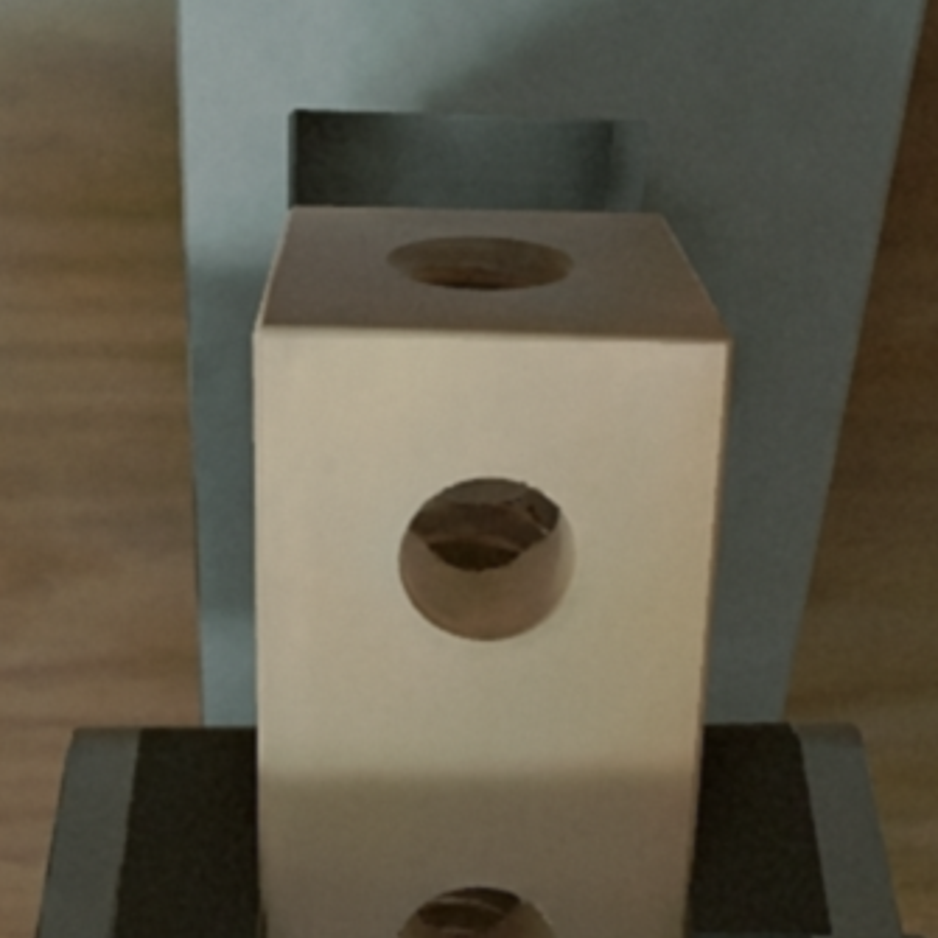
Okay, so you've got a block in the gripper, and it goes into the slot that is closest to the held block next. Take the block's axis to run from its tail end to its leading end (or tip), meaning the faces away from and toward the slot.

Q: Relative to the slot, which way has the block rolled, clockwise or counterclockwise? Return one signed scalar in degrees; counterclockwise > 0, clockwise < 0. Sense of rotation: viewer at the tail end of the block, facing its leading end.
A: 1
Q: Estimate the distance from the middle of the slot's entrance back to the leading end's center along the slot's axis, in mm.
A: 17.7
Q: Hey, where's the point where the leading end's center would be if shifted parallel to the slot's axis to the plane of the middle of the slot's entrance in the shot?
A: [456, 439]
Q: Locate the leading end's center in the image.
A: [466, 562]
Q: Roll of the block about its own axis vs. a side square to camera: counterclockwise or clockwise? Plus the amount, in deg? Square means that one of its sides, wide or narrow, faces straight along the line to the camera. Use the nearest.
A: 6° clockwise
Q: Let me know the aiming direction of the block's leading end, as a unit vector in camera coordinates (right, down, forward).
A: [-0.07, -0.30, 0.95]
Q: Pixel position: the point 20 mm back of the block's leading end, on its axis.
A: [476, 687]
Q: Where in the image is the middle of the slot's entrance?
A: [453, 422]
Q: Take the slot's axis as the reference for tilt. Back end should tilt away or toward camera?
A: away
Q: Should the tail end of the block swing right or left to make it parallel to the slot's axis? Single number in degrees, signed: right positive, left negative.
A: 0
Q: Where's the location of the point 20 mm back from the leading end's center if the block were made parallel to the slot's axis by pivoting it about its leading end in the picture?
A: [481, 737]
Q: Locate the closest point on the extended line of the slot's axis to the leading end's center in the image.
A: [463, 544]
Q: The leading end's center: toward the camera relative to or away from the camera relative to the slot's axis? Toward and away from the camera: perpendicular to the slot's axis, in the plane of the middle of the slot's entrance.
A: away
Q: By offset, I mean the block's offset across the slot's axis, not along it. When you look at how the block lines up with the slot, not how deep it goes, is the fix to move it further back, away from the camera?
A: No
